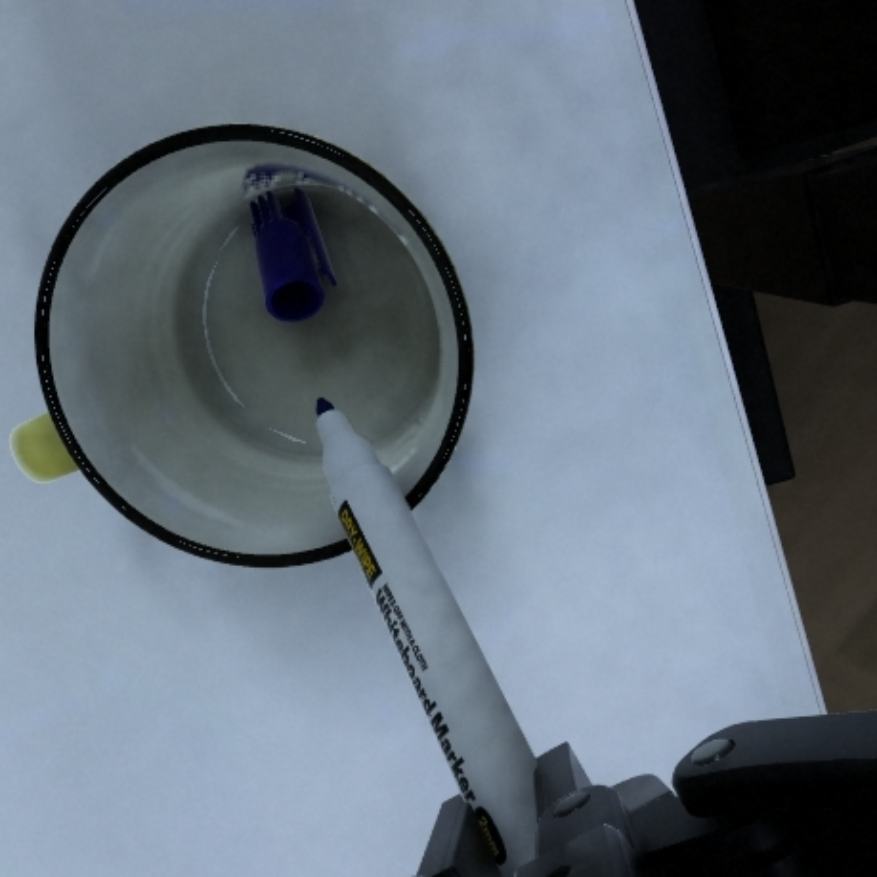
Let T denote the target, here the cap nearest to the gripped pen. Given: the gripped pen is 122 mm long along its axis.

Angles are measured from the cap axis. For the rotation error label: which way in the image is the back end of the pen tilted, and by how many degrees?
Right, 9°
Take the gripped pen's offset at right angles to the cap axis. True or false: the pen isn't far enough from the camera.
False
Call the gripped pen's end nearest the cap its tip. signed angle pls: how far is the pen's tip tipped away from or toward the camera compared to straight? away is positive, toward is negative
+2°
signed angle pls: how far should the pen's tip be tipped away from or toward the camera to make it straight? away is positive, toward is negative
-2°
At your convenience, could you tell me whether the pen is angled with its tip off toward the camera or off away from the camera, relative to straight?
Away
